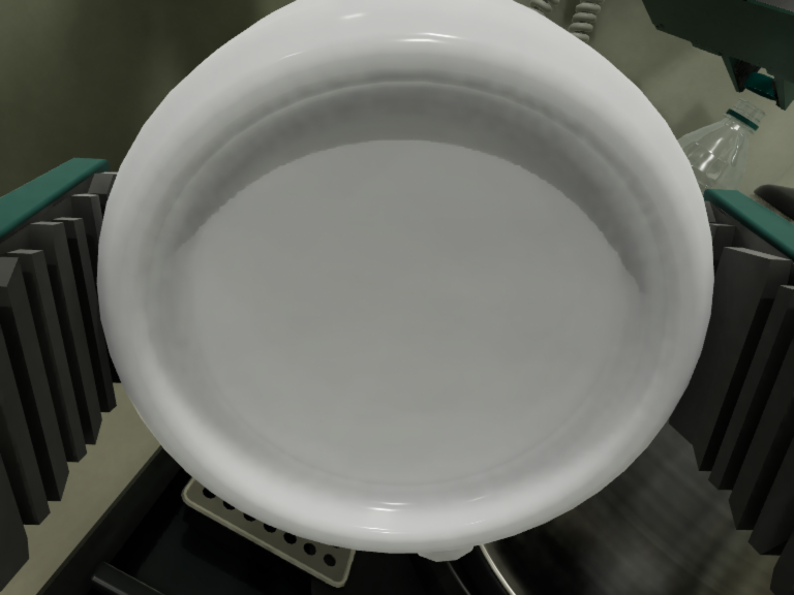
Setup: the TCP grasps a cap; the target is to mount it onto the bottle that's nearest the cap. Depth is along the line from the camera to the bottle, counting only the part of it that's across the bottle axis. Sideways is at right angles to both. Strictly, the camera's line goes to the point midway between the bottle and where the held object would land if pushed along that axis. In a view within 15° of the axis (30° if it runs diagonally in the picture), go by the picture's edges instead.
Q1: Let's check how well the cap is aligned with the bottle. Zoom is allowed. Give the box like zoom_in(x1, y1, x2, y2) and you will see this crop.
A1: zoom_in(684, 40, 794, 150)
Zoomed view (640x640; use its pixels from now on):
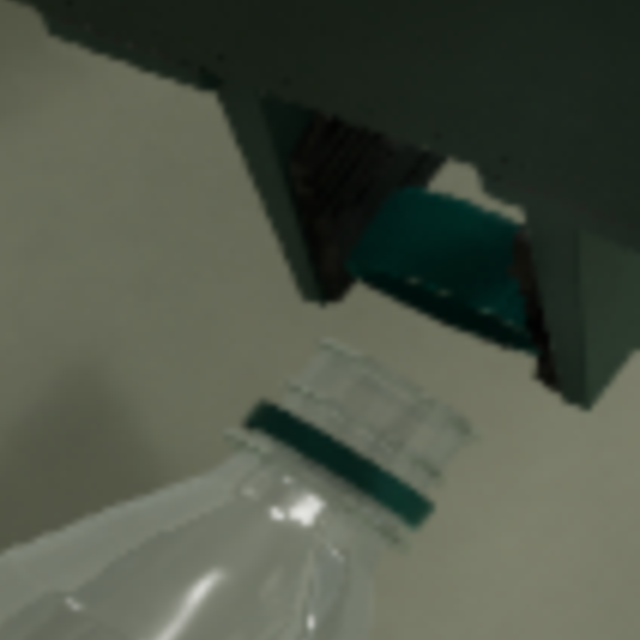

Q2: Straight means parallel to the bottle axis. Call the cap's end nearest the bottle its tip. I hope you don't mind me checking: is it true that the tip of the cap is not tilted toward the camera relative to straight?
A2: No

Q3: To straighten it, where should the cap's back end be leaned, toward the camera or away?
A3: It should be leaned toward the camera.

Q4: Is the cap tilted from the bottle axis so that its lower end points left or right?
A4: right
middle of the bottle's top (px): x=402, y=385
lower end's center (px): x=447, y=310
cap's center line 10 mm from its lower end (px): x=489, y=244
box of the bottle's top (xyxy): [319, 334, 485, 436]
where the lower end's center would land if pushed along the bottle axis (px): x=393, y=377
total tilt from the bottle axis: 7°
